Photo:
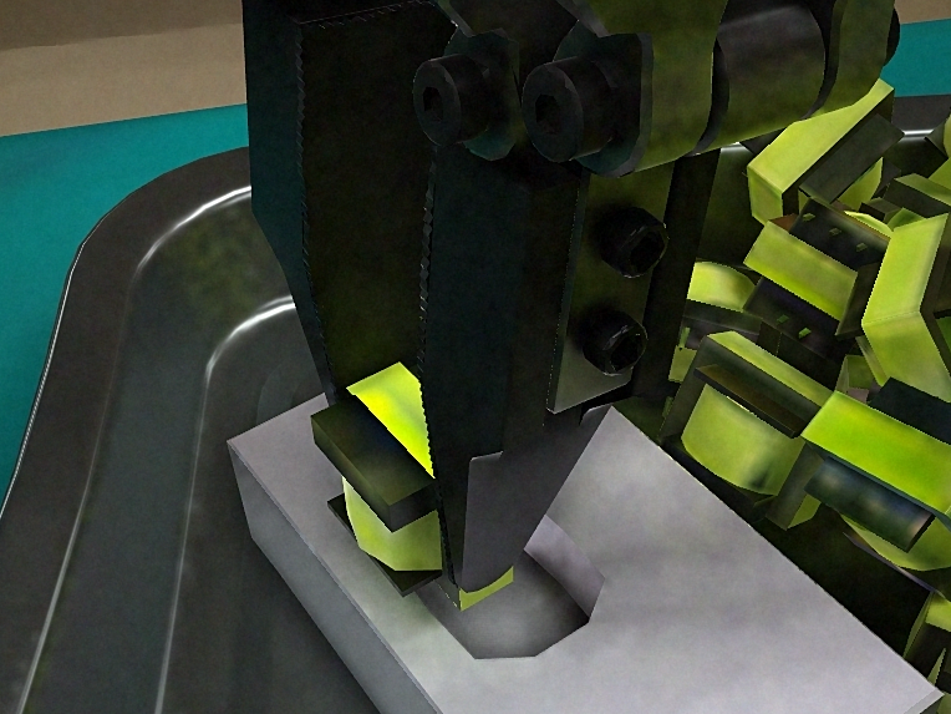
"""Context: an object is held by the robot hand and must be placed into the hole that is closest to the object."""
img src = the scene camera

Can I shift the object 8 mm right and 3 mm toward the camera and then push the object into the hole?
Yes. It's already straight, so go ahead.

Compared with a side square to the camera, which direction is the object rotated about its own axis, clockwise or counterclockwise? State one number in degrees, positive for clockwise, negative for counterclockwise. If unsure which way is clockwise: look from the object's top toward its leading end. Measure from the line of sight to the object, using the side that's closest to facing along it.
-31

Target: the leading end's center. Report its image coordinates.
(429, 531)

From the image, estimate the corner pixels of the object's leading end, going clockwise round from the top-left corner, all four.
(352, 485), (401, 460), (513, 581), (461, 611)

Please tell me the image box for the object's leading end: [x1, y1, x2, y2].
[352, 460, 513, 611]

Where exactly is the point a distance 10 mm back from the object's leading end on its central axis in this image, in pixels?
(425, 476)

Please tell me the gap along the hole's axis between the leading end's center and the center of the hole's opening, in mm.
4

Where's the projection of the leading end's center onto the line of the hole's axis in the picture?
(497, 549)

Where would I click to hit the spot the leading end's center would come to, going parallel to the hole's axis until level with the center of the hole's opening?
(431, 551)
